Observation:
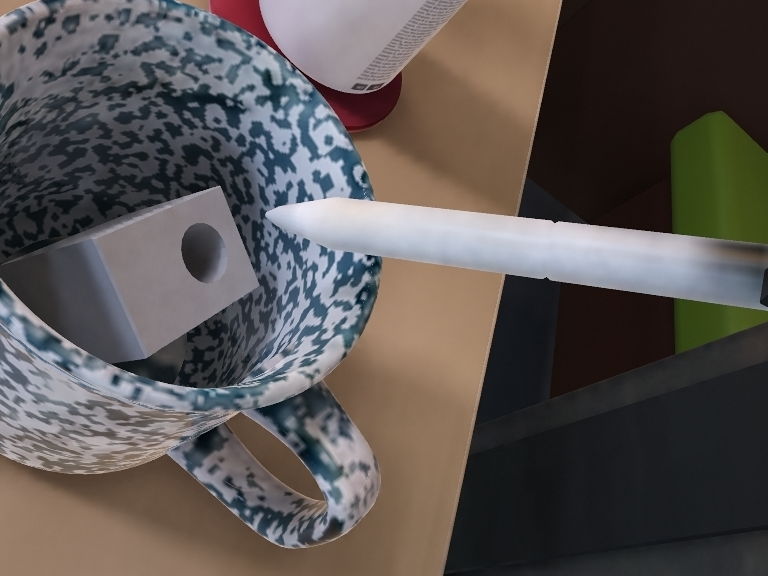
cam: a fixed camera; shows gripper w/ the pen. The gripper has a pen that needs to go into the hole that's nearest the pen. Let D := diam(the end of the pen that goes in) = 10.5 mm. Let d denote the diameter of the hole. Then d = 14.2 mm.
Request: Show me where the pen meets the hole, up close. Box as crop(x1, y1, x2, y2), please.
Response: crop(60, 0, 430, 370)
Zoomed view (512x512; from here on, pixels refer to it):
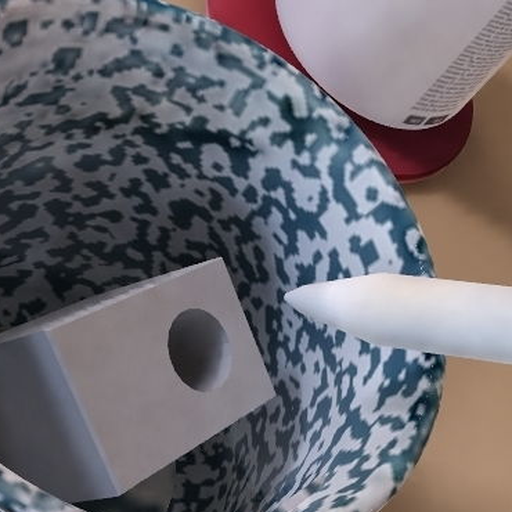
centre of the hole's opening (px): (200, 350)
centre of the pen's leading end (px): (286, 297)
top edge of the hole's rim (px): (189, 308)
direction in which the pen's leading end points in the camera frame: [-0.91, -0.14, 0.38]
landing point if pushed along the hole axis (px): (175, 326)
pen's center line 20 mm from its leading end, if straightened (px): (393, 269)
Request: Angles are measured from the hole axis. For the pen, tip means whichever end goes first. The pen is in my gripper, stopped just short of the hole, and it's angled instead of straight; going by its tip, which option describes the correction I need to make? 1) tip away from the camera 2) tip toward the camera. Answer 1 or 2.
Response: 1
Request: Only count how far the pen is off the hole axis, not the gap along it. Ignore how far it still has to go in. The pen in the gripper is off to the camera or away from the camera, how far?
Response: To the camera, 4.1 mm.
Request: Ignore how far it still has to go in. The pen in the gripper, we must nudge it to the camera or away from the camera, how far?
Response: Away from the camera, 4.1 mm.
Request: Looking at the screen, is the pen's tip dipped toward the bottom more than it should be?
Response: No
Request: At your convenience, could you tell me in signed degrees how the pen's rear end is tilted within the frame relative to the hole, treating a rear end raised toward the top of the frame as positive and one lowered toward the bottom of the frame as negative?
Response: -18°
